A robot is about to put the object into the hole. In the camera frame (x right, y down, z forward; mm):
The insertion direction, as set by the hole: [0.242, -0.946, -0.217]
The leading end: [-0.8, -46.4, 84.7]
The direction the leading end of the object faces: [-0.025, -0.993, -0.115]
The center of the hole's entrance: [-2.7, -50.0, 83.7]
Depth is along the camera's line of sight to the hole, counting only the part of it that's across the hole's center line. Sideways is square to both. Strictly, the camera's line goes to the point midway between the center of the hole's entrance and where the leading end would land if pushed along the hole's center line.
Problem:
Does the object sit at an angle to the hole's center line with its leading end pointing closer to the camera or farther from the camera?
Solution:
farther
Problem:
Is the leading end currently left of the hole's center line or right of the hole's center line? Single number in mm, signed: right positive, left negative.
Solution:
3
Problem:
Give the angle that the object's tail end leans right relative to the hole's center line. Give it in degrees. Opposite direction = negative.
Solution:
15
